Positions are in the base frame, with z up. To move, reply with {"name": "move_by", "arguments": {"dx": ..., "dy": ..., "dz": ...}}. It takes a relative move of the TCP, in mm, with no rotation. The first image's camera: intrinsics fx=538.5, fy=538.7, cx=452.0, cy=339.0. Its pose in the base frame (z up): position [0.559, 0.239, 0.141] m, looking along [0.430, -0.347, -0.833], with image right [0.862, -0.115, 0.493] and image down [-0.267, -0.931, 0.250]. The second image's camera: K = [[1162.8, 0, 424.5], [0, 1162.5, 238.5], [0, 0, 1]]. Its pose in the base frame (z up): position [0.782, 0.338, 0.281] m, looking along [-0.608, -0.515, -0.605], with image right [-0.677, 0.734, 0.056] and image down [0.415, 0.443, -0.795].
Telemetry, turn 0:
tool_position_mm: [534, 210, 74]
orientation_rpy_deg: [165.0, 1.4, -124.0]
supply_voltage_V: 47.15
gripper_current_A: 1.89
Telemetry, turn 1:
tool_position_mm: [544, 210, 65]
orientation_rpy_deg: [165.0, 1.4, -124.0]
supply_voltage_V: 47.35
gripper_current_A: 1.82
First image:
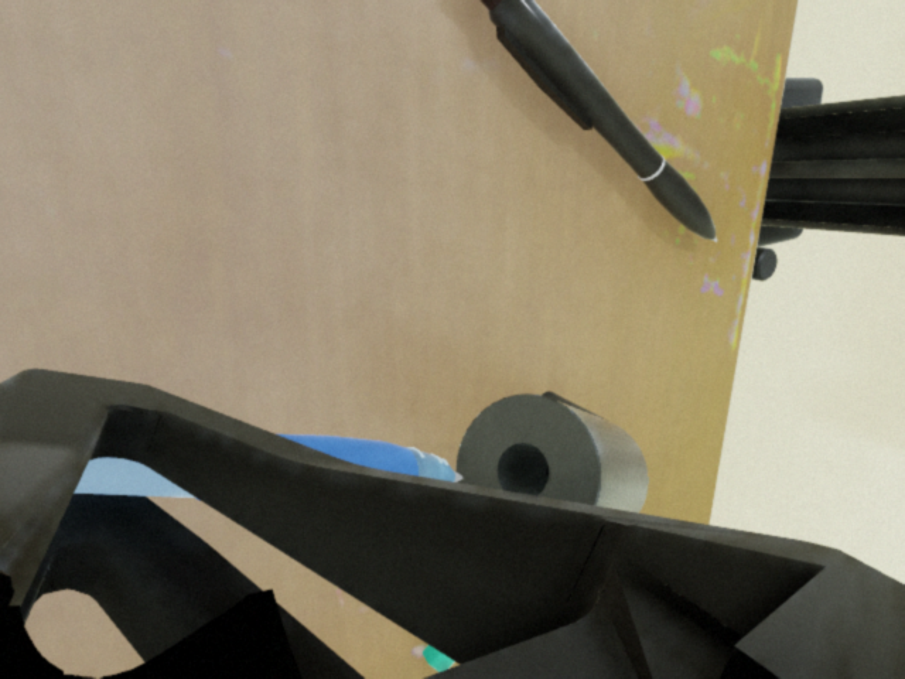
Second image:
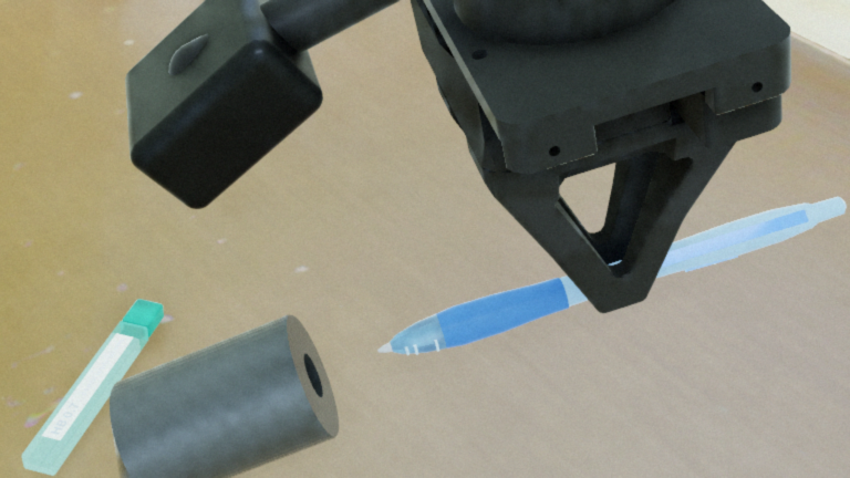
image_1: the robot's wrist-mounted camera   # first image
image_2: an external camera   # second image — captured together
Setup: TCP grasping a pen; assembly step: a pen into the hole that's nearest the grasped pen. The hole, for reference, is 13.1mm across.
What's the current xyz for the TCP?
[544, 210, 65]
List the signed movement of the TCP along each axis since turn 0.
[10, 0, -9]
